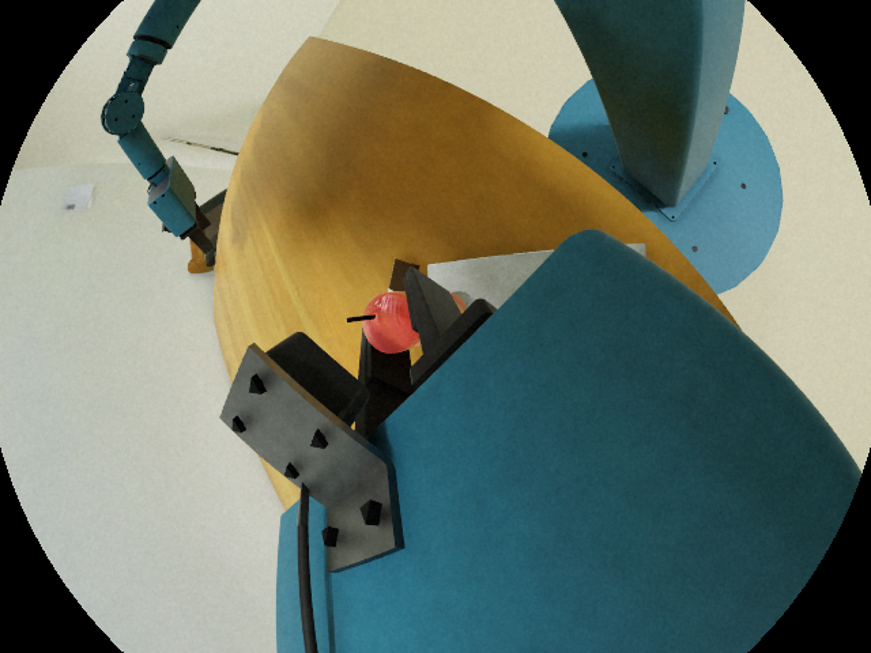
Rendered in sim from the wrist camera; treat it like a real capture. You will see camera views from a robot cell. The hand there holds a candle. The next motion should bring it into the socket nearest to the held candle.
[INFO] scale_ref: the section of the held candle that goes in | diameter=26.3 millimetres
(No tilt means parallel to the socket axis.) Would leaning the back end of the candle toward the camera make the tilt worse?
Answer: Yes
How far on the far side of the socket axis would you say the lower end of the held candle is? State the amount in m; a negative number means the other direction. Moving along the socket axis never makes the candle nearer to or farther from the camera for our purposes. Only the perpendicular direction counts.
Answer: 0.0062
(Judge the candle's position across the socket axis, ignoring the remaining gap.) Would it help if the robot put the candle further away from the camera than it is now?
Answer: No
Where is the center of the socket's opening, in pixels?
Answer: (458, 312)
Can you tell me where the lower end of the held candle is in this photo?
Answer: (447, 313)
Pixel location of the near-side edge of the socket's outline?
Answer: (477, 311)
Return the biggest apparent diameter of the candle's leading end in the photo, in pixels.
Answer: 42 px
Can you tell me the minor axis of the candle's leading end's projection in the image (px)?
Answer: 39 px
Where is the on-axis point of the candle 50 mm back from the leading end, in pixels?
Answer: (410, 319)
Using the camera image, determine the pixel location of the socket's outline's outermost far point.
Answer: (441, 314)
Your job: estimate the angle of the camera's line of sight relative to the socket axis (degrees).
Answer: 34.3 degrees
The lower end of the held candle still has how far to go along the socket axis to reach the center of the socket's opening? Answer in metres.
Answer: 0.0034 m
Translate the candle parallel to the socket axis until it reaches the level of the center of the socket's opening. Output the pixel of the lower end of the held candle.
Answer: (450, 313)
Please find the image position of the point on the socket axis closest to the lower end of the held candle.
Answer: (455, 313)
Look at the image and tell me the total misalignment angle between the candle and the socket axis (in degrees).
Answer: 15.4 degrees
